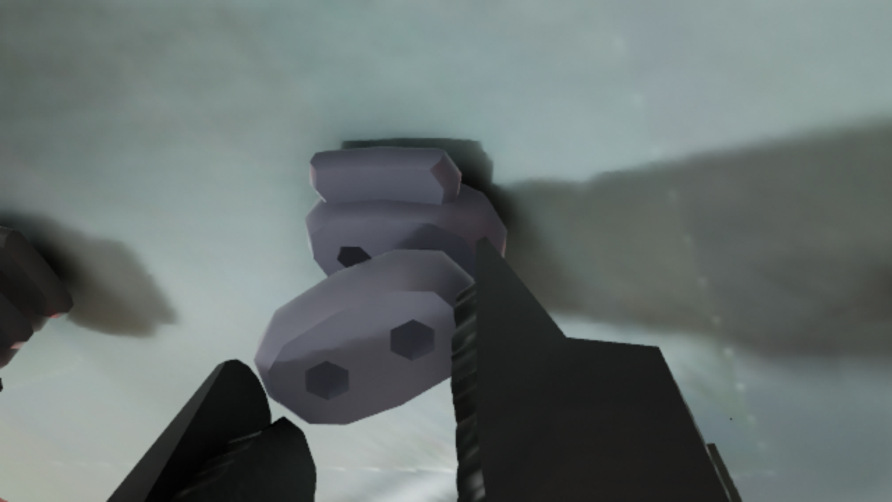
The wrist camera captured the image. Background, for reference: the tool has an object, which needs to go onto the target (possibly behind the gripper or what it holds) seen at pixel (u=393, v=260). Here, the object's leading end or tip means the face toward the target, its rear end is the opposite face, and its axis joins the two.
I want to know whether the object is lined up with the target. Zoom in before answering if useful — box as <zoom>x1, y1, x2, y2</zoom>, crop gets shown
<zoom>240, 90, 620, 470</zoom>
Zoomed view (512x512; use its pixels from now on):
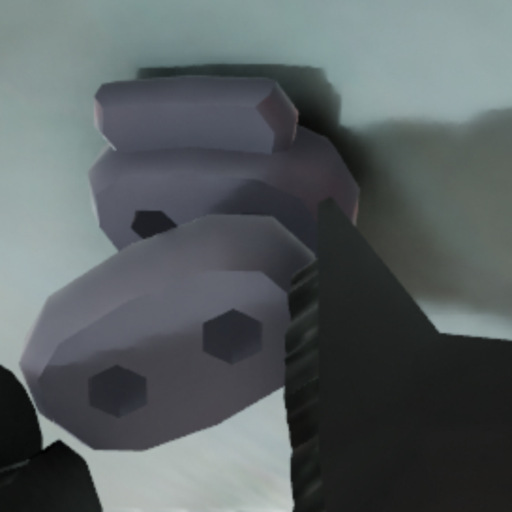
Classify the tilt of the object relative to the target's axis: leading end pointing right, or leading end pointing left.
left
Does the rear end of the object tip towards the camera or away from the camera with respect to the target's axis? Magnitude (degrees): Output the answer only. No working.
22° towards
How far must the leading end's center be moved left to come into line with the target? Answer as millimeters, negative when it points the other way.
0.3
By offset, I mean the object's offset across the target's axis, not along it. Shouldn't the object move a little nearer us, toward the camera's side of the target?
No
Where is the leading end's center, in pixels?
(176, 305)
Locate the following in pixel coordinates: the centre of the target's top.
(206, 229)
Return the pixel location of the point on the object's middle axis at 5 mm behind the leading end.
(175, 345)
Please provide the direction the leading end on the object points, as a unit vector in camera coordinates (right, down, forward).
[-0.06, -0.50, 0.87]
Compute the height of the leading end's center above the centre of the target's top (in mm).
8.4
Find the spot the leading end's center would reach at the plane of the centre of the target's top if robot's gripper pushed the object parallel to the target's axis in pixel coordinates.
(212, 225)
